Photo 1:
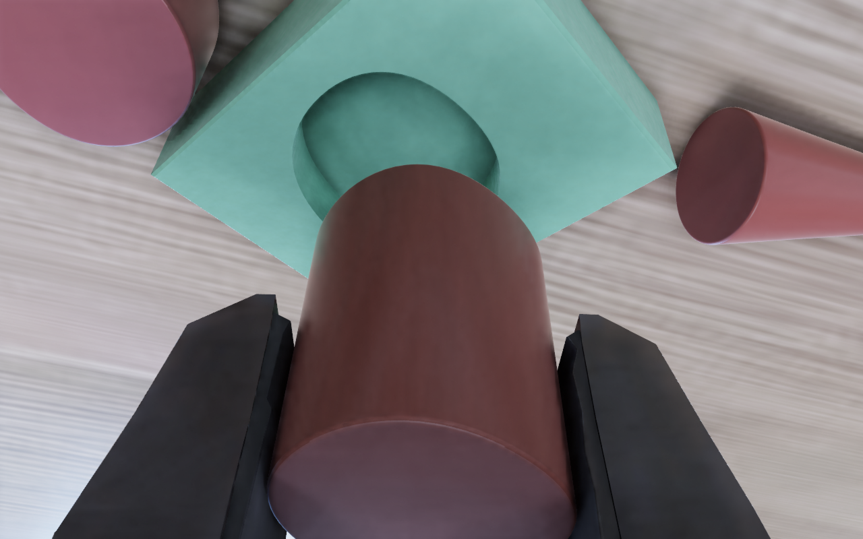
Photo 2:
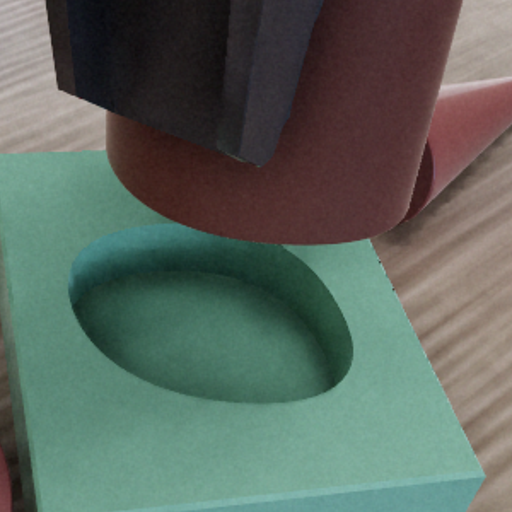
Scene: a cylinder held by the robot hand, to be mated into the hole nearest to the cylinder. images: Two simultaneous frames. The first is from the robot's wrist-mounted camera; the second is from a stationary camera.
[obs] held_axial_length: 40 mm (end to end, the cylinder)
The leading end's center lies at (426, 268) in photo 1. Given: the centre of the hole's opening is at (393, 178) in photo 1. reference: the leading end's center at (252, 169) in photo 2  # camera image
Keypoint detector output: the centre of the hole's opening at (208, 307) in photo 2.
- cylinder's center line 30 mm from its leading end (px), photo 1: (415, 443)
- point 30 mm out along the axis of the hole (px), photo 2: (242, 133)
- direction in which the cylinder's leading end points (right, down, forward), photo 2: [-0.06, 0.71, 0.70]
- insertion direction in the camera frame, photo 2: [-0.12, 0.69, 0.72]
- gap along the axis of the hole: 21 mm
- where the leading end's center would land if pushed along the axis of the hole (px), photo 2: (228, 281)
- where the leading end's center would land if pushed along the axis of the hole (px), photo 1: (430, 178)

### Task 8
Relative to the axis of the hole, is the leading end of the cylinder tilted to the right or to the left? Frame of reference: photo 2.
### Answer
right

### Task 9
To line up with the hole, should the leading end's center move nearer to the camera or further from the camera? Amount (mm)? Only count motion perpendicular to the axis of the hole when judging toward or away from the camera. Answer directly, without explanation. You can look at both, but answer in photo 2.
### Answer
nearer, 6 mm

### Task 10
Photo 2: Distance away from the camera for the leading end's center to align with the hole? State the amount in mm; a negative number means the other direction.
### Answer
-6

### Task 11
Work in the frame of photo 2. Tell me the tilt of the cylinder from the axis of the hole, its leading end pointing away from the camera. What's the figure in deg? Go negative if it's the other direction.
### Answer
-1

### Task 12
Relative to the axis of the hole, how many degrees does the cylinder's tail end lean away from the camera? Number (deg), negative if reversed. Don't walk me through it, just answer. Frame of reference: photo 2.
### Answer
1
